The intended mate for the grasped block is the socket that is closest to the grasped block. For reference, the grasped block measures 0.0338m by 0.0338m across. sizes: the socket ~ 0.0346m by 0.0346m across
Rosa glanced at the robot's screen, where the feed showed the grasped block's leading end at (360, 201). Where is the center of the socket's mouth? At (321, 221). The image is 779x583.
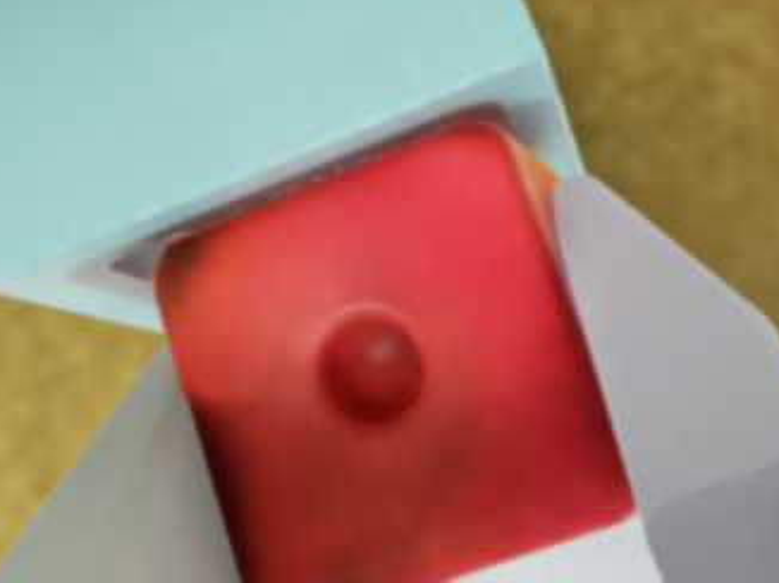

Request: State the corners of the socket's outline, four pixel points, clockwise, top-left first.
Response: (98, 265), (463, 117), (506, 184), (211, 302)

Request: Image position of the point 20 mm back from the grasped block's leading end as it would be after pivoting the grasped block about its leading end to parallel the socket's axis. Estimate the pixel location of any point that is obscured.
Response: (437, 407)

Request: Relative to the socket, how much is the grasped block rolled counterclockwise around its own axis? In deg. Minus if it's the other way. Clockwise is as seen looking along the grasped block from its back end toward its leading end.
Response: 6

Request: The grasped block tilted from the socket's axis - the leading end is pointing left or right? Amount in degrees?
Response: 1 degree right

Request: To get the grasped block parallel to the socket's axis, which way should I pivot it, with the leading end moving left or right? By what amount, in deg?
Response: 1 degree left

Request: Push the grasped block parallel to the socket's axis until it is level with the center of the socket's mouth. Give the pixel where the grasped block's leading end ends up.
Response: (359, 196)

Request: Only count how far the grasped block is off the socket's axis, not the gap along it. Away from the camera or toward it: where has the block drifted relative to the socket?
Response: Toward it

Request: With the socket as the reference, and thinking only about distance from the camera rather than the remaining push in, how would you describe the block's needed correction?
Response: Further from the camera

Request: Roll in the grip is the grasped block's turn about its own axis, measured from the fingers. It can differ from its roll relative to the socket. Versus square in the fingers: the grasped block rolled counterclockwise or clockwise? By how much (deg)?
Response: 5 degrees counterclockwise

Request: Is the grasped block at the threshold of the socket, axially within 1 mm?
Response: Yes

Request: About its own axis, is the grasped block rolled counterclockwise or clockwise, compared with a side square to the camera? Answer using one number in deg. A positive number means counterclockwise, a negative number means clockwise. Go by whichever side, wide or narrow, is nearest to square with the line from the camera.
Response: 14

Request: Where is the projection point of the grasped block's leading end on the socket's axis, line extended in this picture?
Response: (323, 226)

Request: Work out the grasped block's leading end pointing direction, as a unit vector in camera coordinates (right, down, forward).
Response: [-0.30, -0.89, 0.35]
